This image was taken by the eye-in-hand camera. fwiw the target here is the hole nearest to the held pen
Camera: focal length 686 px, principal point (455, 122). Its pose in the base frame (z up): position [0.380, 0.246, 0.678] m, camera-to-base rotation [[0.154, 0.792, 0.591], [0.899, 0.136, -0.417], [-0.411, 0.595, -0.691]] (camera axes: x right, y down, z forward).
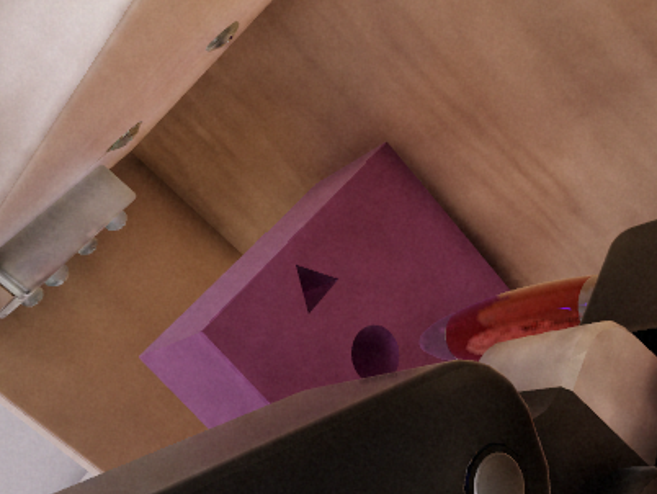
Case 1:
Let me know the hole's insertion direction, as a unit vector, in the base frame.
[0.59, -0.81, 0.00]

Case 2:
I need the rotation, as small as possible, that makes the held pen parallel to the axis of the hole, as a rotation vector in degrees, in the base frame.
[-5, -3, -2]

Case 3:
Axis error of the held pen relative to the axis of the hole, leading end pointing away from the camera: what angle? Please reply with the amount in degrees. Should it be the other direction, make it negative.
5.9

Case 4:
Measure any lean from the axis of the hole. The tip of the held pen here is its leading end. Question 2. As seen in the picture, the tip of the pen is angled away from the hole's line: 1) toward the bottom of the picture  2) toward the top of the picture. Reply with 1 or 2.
2

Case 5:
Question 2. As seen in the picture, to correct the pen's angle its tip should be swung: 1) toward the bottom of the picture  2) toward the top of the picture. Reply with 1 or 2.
1

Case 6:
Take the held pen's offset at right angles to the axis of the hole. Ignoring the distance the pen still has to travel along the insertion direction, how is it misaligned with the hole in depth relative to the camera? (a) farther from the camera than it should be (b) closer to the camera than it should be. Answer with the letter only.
b

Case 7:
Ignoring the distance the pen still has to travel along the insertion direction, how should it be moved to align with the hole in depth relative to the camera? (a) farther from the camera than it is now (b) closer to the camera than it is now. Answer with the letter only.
a

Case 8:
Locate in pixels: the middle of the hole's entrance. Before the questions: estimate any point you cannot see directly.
(376, 354)

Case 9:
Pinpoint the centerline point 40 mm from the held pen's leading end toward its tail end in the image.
(550, 322)

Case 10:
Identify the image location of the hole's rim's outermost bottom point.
(381, 384)

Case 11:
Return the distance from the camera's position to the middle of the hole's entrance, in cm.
17.4 cm

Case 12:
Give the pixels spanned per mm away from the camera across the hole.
3.5

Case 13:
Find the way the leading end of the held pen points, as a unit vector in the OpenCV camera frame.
[-0.56, 0.33, 0.76]

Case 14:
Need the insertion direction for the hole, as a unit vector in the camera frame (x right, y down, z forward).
[-0.63, 0.36, 0.69]

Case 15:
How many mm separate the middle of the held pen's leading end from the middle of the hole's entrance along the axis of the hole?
22 mm

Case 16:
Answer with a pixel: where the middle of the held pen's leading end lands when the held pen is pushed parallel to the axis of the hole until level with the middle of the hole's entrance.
(369, 355)

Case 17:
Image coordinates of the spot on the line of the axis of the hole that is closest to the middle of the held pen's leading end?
(433, 341)

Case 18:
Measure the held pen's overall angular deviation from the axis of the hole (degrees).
6.3°
